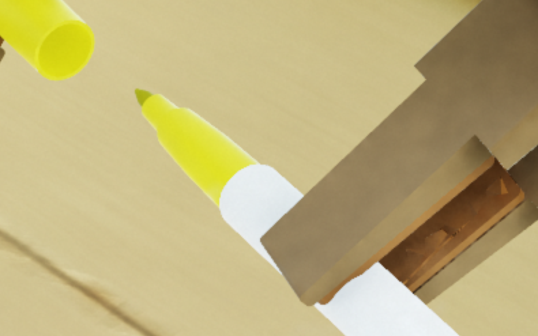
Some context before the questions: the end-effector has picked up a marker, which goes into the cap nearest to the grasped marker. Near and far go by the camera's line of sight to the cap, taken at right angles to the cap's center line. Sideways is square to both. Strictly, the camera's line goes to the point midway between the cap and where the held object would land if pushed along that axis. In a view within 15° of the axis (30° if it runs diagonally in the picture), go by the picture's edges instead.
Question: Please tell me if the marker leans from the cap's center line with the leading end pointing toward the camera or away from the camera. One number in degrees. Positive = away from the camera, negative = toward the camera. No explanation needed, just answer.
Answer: 0
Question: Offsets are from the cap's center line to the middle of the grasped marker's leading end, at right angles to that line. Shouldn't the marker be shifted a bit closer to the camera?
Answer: Yes
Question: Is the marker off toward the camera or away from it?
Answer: away
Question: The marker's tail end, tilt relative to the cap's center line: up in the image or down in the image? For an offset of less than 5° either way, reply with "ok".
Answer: ok
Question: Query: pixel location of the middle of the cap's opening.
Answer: [65, 50]
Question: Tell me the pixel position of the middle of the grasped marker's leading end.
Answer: [136, 90]
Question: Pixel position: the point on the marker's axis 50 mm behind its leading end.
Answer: [295, 237]
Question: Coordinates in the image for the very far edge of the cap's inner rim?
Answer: [81, 65]
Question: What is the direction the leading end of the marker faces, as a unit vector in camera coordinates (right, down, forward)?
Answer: [-0.54, -0.52, 0.66]
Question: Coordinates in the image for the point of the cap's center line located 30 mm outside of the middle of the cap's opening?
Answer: [145, 128]
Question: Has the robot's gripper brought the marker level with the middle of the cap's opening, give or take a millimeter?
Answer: No
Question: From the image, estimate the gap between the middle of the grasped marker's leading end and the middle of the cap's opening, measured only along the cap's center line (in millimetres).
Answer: 16.0 mm
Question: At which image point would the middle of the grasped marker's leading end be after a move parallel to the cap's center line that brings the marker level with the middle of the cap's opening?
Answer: [94, 51]
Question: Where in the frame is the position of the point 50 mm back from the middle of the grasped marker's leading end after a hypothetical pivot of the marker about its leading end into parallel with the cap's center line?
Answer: [292, 237]
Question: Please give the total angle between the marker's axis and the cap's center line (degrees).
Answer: 1°
